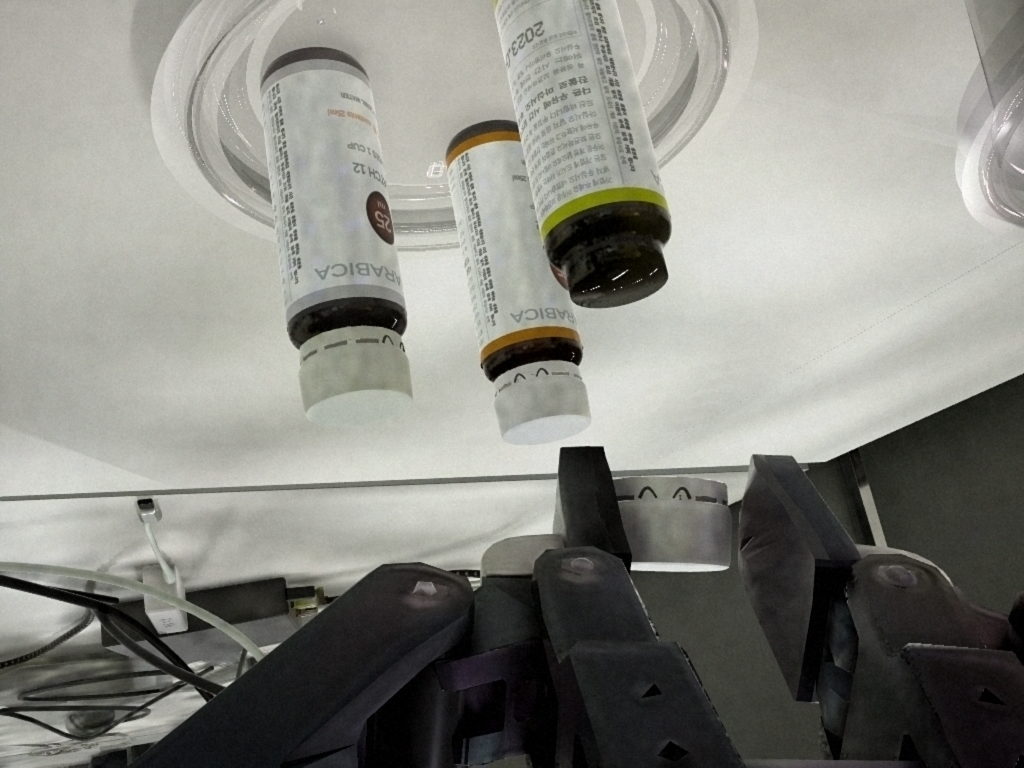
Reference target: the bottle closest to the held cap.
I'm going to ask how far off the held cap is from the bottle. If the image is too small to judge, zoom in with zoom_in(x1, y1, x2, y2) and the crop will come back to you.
zoom_in(360, 150, 860, 650)
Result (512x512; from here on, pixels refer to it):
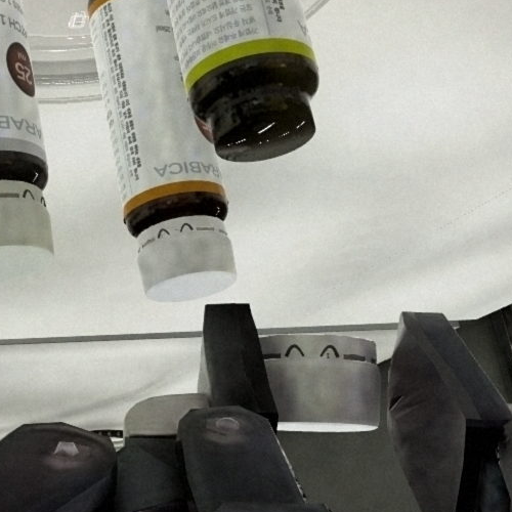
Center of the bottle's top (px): (265,140)
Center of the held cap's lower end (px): (310,342)
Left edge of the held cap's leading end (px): (246,342)
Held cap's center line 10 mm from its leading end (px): (310,405)
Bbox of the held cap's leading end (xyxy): [246, 333, 375, 350]
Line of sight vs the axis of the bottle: 67 deg
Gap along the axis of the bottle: 39 mm
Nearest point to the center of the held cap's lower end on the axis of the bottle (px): (314,349)
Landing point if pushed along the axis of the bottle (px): (260,127)
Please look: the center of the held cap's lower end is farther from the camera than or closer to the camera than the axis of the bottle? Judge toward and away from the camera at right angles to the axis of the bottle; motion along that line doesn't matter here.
Closer
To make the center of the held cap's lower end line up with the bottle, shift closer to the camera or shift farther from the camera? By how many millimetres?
Farther, 6 mm
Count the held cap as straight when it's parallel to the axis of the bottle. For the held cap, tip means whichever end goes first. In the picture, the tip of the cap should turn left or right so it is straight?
left
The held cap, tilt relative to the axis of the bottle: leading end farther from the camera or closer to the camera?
Closer
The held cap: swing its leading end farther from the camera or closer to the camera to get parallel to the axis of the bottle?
Farther
